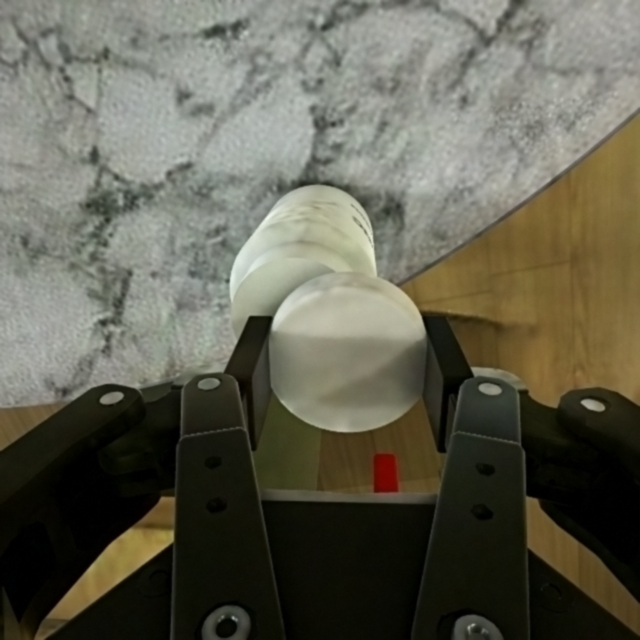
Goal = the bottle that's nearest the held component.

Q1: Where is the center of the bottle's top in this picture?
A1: (296, 321)
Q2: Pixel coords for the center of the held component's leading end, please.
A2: (347, 344)
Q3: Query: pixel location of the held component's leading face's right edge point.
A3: (424, 356)
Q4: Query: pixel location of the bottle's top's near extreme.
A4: (303, 257)
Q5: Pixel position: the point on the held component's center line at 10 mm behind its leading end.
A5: (347, 361)
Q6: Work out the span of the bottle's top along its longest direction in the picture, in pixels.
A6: 132 px
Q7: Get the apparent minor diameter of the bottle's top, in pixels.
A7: 118 px
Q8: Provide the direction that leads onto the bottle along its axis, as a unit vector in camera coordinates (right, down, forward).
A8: [0.07, -0.42, 0.91]
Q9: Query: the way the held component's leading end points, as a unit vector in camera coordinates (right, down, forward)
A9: [0.06, -0.42, 0.91]
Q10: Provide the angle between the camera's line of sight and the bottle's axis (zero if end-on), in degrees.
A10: 25.8°
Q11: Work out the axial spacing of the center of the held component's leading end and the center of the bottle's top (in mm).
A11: 4.6 mm
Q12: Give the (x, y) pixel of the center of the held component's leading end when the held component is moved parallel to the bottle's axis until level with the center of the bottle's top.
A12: (347, 337)
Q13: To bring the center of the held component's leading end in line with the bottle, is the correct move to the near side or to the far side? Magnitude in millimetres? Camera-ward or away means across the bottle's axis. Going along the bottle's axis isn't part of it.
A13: near side, 3.0 mm
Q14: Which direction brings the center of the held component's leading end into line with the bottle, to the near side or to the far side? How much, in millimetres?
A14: near side, 3.0 mm
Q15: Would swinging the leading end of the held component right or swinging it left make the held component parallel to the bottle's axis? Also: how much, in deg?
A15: right, 0.4°
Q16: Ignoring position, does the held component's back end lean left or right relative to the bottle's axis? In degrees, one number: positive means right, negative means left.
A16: 0.4
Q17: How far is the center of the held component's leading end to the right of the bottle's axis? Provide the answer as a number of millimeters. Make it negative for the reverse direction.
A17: 16.6
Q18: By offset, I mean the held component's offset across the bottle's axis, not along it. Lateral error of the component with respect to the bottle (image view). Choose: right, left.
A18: Right
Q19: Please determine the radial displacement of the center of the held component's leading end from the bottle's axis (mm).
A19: 16.9 mm
